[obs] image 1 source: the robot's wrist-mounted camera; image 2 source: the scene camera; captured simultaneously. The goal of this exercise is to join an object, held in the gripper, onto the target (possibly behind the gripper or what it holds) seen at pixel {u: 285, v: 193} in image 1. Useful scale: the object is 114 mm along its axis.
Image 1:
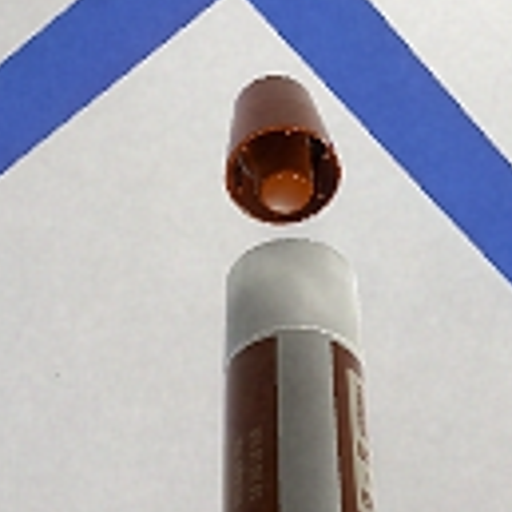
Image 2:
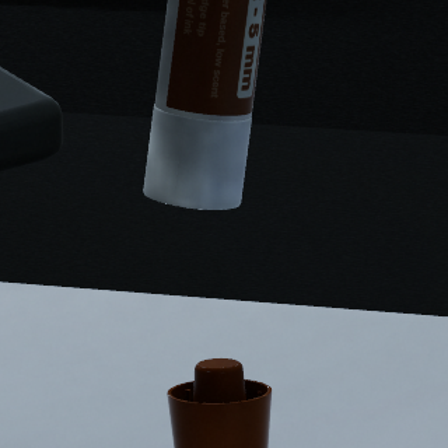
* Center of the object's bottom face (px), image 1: (291, 284)
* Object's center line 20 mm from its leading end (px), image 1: (294, 396)
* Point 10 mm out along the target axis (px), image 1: (290, 228)
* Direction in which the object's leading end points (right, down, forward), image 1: [-0.04, -0.50, 0.87]
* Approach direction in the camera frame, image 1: [-0.10, -0.36, 0.93]
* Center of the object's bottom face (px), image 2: (191, 199)
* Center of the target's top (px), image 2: (218, 362)
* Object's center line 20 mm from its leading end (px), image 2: (205, 90)
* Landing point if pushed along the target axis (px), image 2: (197, 368)
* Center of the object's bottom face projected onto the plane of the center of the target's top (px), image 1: (275, 167)

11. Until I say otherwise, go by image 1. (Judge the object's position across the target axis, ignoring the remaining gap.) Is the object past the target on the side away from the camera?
No

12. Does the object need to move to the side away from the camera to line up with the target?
Yes

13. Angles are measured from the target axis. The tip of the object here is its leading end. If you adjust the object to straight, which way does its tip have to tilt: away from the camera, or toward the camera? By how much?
Away from the camera, 8 degrees

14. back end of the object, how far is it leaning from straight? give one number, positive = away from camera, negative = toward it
+8°

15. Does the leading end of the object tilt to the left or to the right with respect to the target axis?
Right

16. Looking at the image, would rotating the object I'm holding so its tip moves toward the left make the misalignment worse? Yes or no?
No

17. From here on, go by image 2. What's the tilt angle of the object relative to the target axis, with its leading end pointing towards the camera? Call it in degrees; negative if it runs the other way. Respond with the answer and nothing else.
1
